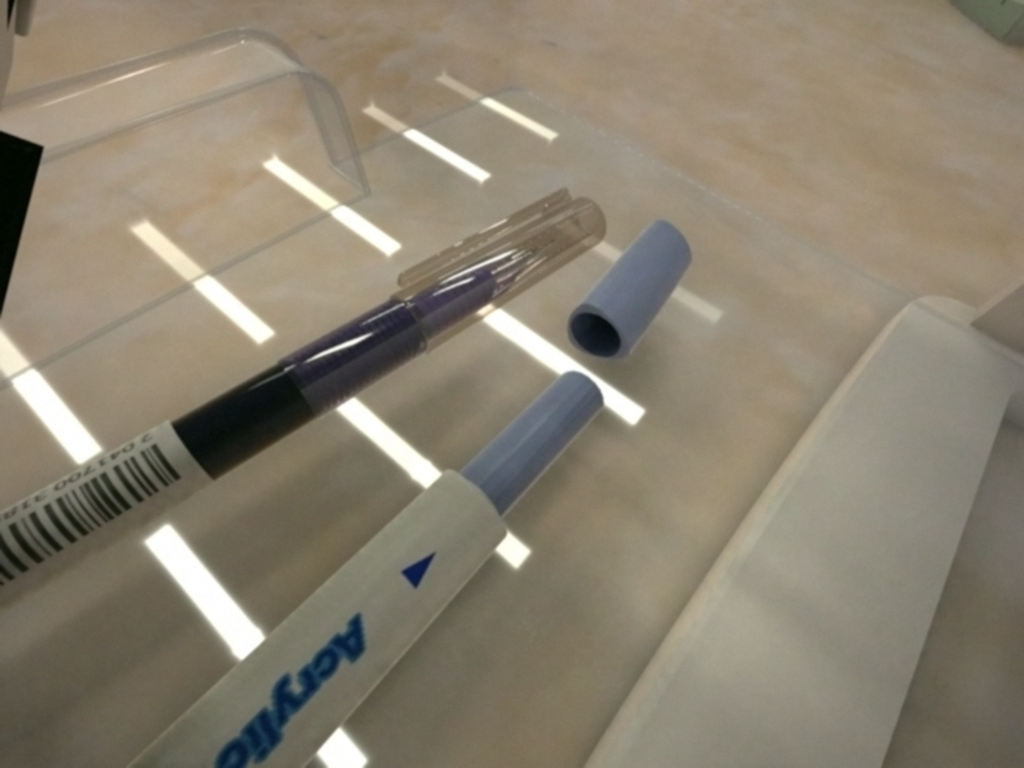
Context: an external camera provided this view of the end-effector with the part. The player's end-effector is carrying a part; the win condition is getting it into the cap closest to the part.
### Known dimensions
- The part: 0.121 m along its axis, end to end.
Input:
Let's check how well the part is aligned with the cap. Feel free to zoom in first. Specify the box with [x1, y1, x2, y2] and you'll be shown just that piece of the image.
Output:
[390, 230, 760, 600]
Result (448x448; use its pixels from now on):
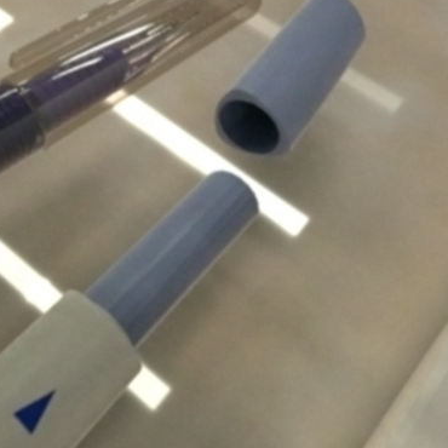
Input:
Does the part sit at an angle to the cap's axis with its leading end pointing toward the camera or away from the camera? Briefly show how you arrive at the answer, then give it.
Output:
If it were straight, the part would be seen about 56° from end-on
It's seen about 53° from end-on
Its back end leans 56 - 53 = 3° toward the camera, so its leading end points away from the camera
Answer: Away
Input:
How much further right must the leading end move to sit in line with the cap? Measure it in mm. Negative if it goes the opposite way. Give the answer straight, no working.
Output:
-4.1
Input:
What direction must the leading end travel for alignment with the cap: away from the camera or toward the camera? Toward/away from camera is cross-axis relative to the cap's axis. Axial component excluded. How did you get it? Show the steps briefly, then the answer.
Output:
Leading end at (232, 196), cap at (248, 127)
Gap along the axis ≈ 9.8 mm
Pushed straight in, it lands at (264, 152)
Its miss has a component of 11.0 px away from the camera
Scale that way ≈ 4.29 px/mm
Offset = 11.0 / 4.29 = 2.6 mm
Answer: Toward
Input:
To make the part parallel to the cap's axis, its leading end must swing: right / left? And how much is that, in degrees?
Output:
Left, 6°
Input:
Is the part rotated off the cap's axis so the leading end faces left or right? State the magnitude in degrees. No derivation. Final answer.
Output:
Right, 6°
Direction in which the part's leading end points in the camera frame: [0.63, -0.56, 0.53]
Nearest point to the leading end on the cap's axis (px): (214, 170)
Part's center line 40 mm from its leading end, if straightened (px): (51, 440)
